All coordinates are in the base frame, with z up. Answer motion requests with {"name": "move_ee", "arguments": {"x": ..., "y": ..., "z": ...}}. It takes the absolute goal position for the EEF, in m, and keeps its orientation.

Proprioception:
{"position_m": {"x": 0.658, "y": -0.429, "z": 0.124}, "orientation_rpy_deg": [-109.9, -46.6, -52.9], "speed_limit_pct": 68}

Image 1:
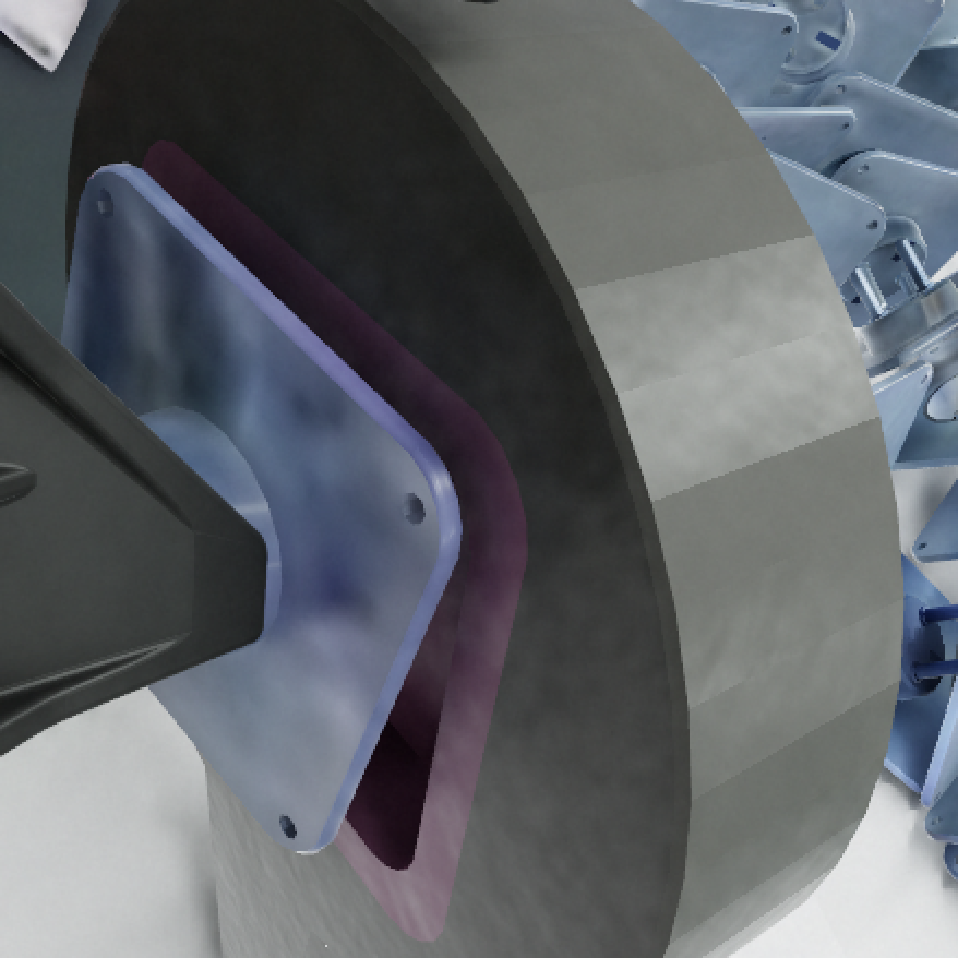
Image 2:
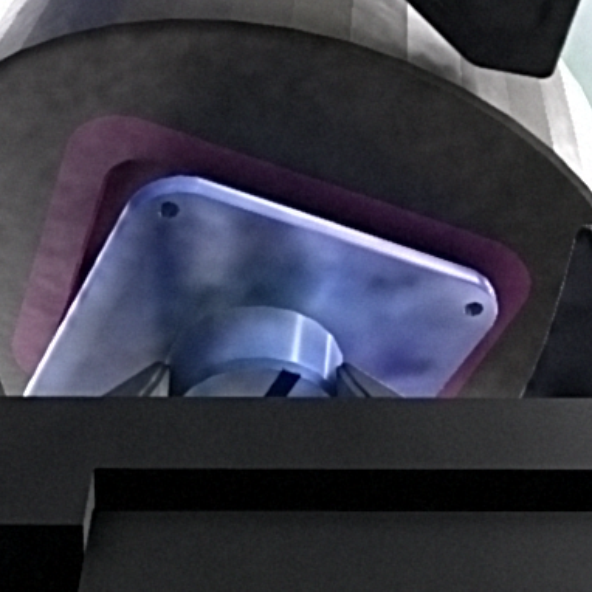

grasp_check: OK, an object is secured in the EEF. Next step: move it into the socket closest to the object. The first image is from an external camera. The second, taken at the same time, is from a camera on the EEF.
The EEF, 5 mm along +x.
{"name": "move_ee", "arguments": {"x": 0.663, "y": -0.429, "z": 0.124}}
